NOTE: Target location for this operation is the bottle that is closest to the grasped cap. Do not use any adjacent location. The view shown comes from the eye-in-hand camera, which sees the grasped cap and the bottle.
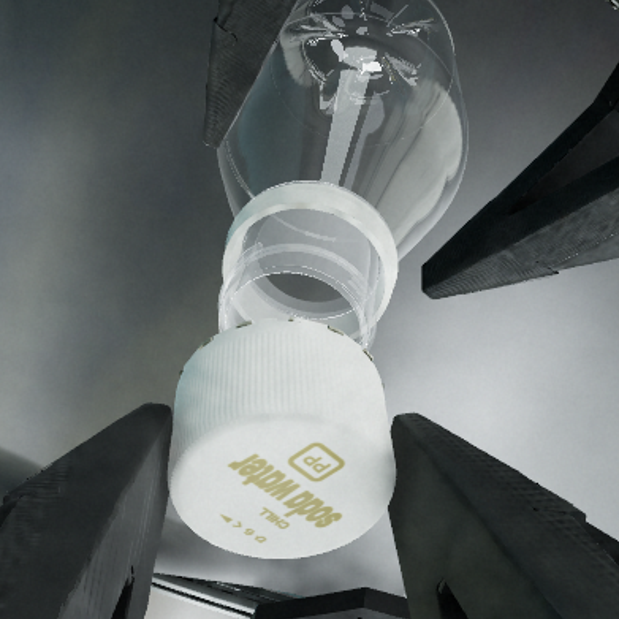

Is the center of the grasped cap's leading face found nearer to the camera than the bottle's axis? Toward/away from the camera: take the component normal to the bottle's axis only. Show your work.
Leading end at (279, 400), bottle at (292, 331)
Gap along the axis ≈ 14.1 mm
Pushed straight on, it lands at (294, 343)
Its miss has a component of 11.4 px further from the camera
Scale that way ≈ 4.97 px/mm
Offset = 11.4 / 4.97 = 2.3 mm
Final answer: no
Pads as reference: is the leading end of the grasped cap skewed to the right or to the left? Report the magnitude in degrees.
0 degrees
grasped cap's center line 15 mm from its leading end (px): (281, 477)
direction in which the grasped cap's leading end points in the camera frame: [0.01, -0.60, 0.80]
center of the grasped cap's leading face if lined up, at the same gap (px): (277, 388)
